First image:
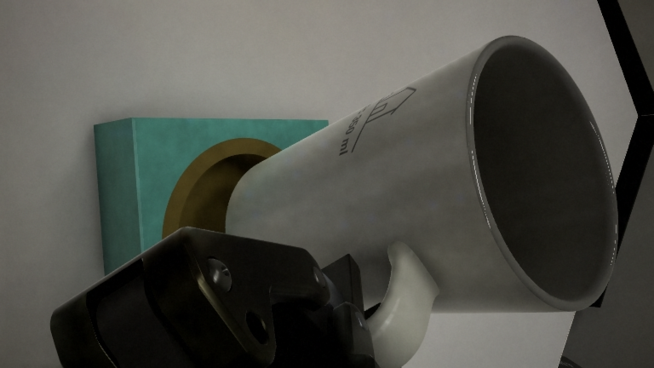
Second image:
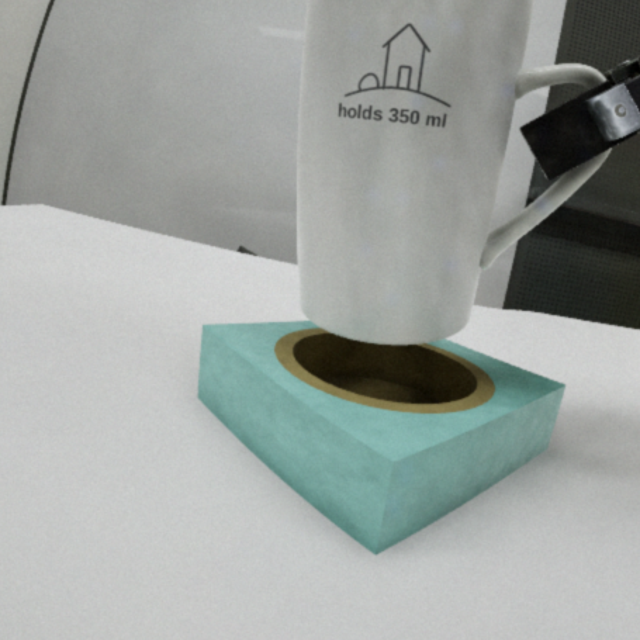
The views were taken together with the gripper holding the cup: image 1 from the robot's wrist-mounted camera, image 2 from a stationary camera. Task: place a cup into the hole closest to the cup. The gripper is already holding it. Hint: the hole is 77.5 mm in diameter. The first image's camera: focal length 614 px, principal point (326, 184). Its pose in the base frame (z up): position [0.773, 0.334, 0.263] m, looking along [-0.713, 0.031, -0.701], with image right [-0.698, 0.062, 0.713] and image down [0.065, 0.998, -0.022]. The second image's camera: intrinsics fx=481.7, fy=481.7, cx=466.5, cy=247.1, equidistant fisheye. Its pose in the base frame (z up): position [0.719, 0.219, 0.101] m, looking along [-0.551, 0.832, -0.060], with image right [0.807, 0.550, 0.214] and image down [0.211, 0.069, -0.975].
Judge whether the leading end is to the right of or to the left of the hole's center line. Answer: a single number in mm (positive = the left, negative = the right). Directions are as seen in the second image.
4.6
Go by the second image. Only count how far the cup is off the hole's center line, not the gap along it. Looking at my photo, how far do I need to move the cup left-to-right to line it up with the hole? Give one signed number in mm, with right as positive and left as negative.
+4.6 mm
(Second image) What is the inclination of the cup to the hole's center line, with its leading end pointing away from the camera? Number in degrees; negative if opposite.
10
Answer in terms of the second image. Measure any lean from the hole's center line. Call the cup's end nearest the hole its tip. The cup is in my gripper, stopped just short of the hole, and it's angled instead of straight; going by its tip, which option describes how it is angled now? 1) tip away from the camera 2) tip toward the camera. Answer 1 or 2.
1
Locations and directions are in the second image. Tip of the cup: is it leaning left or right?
Right.
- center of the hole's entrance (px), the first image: (249, 236)
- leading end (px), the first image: (290, 234)
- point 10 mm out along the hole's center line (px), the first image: (263, 237)
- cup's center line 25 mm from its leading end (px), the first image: (327, 225)
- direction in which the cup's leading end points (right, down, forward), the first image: [-0.66, 0.22, 0.72]
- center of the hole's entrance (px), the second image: (385, 363)
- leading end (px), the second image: (385, 307)
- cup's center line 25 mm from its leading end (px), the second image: (390, 248)
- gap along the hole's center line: 22.9 mm
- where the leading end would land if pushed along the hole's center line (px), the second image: (375, 359)
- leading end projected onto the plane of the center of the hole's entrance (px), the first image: (258, 232)
